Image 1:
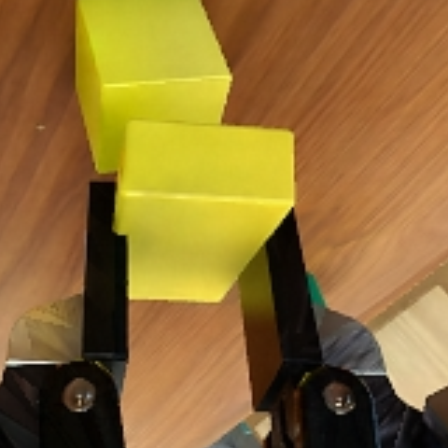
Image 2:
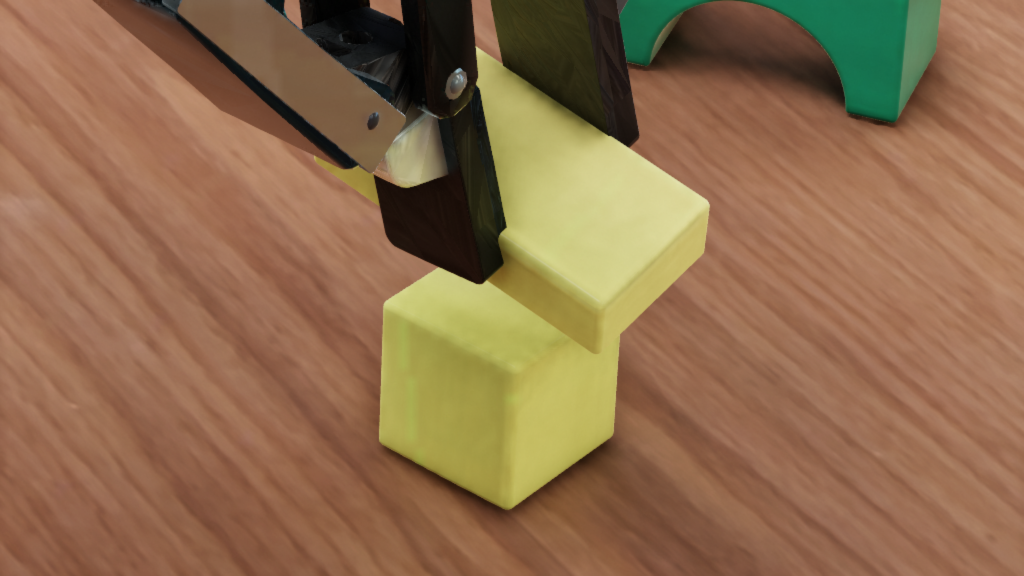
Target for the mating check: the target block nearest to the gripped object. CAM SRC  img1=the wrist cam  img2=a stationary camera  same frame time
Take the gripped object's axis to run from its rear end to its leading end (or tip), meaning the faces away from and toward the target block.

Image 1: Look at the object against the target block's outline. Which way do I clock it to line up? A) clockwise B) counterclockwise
A
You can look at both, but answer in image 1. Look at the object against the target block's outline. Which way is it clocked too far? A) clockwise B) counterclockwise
B
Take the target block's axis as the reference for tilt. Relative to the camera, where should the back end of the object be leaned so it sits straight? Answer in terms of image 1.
Toward the camera
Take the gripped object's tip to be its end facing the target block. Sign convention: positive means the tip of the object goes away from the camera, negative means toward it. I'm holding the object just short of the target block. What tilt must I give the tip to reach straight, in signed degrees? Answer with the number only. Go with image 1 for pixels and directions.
7
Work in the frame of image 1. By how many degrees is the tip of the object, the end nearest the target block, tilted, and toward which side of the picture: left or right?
16° to the right
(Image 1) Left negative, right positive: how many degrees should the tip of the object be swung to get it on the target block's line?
-16°
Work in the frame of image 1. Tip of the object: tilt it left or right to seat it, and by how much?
Left by 16°
